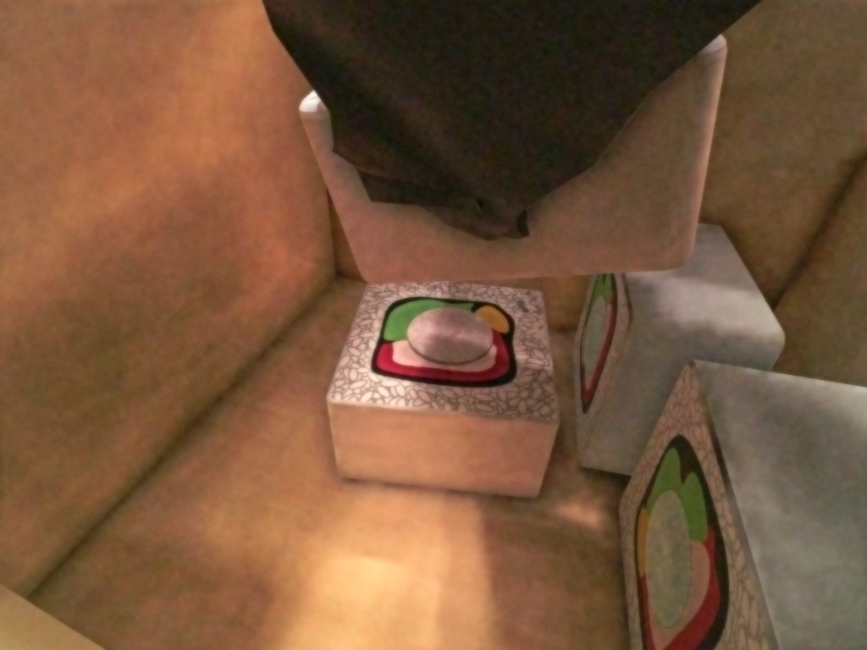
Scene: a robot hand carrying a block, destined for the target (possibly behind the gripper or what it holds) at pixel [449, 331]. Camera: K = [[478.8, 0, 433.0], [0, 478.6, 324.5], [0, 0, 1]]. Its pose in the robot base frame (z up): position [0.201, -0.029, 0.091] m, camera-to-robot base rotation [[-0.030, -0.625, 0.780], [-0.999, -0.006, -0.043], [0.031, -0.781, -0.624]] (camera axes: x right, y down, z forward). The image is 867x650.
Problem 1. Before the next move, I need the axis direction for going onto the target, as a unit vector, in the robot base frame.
[0.00, 0.00, -1.00]

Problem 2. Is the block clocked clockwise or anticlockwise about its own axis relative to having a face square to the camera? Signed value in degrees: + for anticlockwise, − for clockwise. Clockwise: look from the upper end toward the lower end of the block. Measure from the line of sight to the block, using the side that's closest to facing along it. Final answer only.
-8

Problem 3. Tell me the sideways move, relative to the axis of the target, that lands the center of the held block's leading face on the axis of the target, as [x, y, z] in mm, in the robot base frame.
[4.9, 8.5, 0.0]

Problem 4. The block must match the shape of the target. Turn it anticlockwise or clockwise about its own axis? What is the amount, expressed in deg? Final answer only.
8° anticlockwise

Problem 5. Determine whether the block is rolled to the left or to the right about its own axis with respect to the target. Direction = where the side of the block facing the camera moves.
Left

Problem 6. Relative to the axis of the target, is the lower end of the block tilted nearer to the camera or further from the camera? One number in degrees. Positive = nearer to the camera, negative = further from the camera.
-5

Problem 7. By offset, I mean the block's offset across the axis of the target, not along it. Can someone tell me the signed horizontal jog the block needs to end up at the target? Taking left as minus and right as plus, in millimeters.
-9 mm

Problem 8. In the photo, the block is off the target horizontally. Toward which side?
The right side

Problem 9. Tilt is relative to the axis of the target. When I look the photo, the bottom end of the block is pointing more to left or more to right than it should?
right

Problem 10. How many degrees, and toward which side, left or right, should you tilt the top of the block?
14 degrees, right

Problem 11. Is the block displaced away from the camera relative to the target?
No

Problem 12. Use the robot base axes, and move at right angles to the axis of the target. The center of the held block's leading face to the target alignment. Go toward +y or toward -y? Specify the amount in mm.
8 mm +y
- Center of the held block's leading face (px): (522, 203)
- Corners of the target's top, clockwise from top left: (369, 270), (541, 283), (562, 418), (323, 397)
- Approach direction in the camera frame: [-0.03, 0.78, 0.62]
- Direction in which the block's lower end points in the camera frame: [0.22, 0.73, 0.65]
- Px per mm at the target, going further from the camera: 3.5
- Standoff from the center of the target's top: 27 mm
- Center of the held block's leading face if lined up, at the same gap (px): (458, 188)
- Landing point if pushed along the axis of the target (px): (499, 349)
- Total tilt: 15°
